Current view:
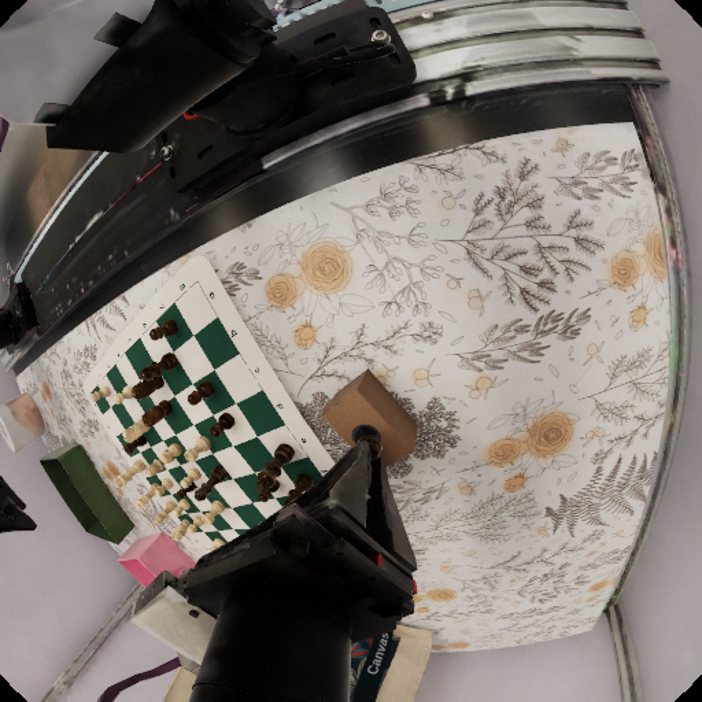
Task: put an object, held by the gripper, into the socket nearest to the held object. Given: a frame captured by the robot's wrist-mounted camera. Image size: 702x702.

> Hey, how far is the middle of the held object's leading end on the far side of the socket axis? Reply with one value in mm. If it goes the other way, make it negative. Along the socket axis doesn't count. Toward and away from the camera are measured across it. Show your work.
Leading end at x=369, y=445, socket at x=366, y=437
Gap along the axis ≈ 16.6 mm
Pushed straight in, it lands at x=374, y=431
Its miss has a component of 7.8 px to the near side
Scale that way ≈ 1.15 px/mm
Offset = 7.8 / 1.15 = 6.8 mm
Answer: -6.8

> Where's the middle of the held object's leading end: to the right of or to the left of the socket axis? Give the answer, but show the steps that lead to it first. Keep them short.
Leading end at x=369, y=445, socket at x=366, y=437
Gap along the axis ≈ 16.6 mm
Pushed straight in, it lands at x=374, y=431
Its miss has a component of 6.2 px right
Scale that way ≈ 1.43 px/mm
Offset = 6.2 / 1.43 = 4.3 mm
Answer: Right
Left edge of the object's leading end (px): x=358, y=440
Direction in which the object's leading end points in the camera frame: [0.33, -0.45, 0.83]
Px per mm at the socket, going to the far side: 1.1
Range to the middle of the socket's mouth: 23.4 cm
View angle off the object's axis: 47°
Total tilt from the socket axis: 9°
